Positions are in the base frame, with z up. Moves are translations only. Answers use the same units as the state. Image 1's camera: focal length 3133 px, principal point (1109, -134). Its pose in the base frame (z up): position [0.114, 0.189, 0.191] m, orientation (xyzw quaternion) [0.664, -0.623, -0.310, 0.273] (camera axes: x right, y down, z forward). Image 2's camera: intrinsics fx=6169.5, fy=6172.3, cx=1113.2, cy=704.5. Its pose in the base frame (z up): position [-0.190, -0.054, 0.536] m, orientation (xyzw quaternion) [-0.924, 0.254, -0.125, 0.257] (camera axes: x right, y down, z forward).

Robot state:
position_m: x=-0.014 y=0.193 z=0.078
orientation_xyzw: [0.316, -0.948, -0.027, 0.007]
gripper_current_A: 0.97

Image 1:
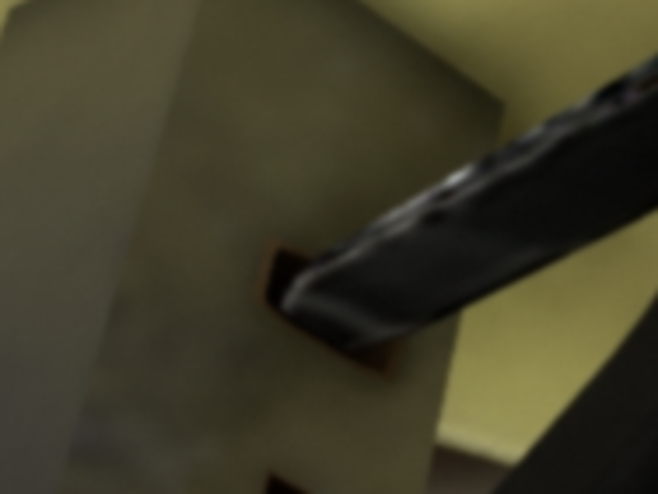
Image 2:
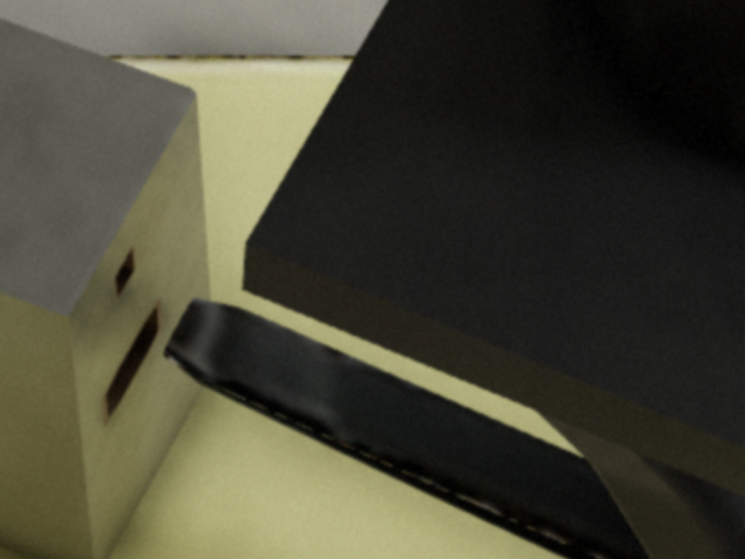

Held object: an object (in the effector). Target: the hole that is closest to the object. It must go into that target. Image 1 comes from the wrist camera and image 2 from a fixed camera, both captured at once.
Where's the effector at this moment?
x=-0.014 y=0.193 z=0.078
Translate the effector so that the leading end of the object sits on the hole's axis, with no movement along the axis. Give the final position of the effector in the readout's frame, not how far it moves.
x=-0.016 y=0.191 z=0.075
